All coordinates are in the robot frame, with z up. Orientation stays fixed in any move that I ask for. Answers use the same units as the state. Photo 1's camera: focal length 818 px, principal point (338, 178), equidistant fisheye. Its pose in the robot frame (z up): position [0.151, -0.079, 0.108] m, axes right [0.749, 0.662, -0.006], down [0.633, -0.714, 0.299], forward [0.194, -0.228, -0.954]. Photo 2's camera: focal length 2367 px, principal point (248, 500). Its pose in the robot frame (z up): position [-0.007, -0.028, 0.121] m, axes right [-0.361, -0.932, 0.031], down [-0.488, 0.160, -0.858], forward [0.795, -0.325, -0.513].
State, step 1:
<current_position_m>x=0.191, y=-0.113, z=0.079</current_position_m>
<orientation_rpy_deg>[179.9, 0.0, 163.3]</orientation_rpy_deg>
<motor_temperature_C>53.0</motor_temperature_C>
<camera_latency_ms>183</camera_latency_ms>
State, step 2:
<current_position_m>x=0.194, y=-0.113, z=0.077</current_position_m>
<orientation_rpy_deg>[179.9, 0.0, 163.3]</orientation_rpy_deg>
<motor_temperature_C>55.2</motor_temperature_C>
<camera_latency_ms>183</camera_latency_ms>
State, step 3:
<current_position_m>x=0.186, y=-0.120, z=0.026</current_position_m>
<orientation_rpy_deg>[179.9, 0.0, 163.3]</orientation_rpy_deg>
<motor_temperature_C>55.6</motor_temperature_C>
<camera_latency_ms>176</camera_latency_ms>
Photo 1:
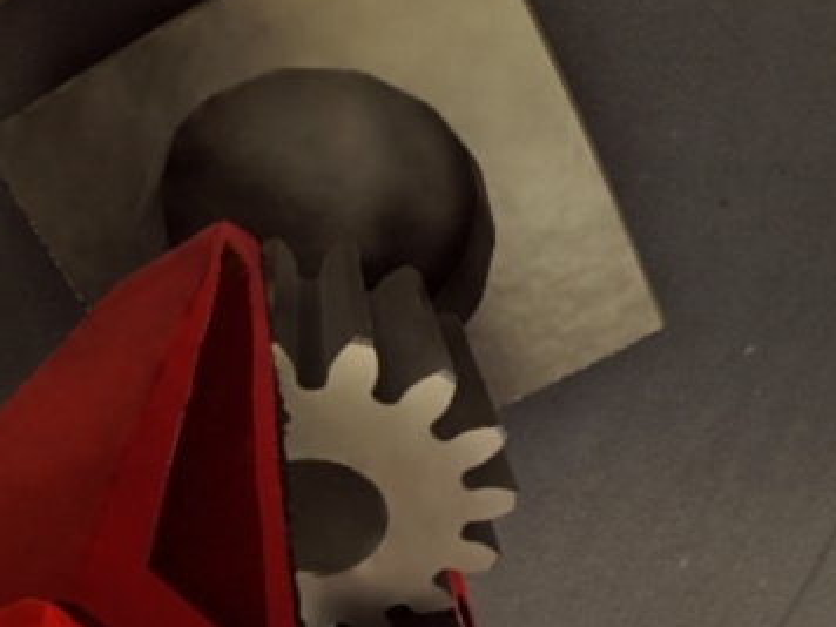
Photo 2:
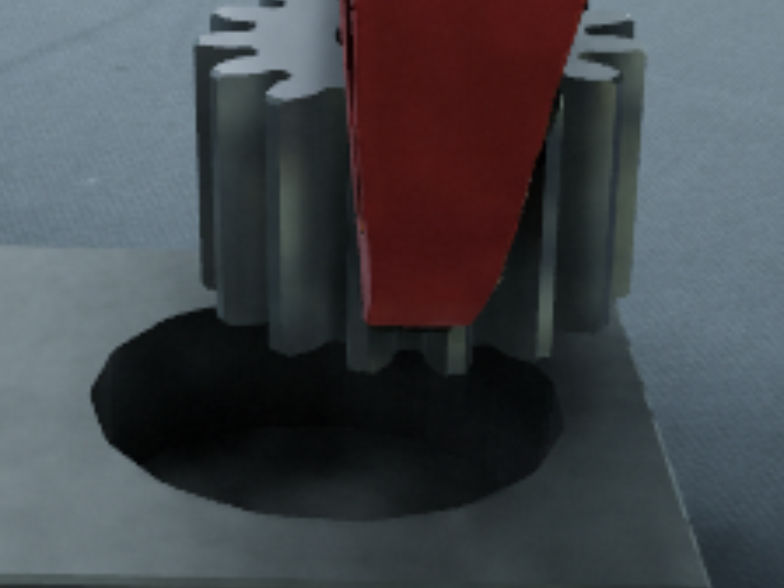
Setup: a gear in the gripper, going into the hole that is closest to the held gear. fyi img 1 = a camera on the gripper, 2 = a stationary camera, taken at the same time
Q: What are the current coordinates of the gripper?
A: x=0.186, y=-0.120, z=0.026
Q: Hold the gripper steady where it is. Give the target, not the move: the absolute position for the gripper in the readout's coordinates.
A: x=0.186, y=-0.120, z=0.026
